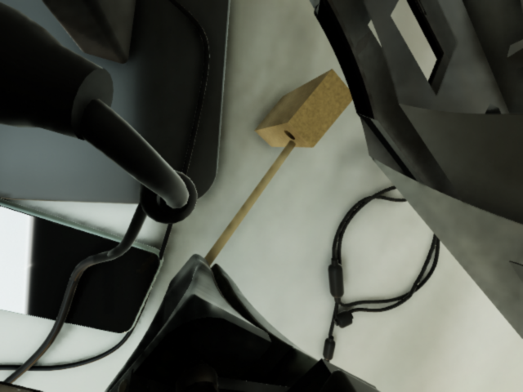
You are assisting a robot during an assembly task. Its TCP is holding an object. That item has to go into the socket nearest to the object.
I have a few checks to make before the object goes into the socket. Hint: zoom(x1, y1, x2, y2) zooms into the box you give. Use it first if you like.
zoom(230, 110, 330, 210)
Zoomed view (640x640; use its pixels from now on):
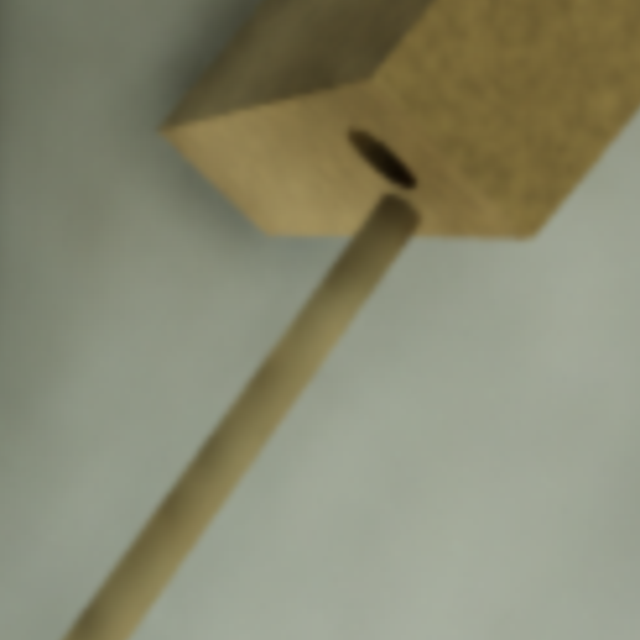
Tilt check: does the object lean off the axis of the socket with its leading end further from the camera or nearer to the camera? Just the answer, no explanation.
further
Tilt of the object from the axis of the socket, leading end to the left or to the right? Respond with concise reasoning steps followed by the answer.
Leading end at x=401, y=210
30 mm back along its center line: x=211, y=476
If it were straight, that would be at x=188, y=469
The difference has a component of 20.8 px to the right
At about 11.4 px/mm, that's 20.8 / 11.4 = 1.8 mm
Its rear end leans asin(1.8 / 30) = 3° that way, so its leading end points to the left
So: left
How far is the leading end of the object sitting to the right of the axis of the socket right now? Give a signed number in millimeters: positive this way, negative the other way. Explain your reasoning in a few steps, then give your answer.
Leading end at x=401, y=210, socket at x=381, y=159
Gap along the axis ≈ 3.1 mm
Pushed straight in, it lands at x=423, y=183
Its miss has a component of 47.5 px to the right
Scale that way ≈ 11.06 px/mm
Offset = 47.5 / 11.06 = 4.3 mm
So: +4.3
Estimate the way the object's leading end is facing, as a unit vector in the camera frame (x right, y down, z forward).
[0.57, -0.80, 0.19]
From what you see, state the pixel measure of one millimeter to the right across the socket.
11.0
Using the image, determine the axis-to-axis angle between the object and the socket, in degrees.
11
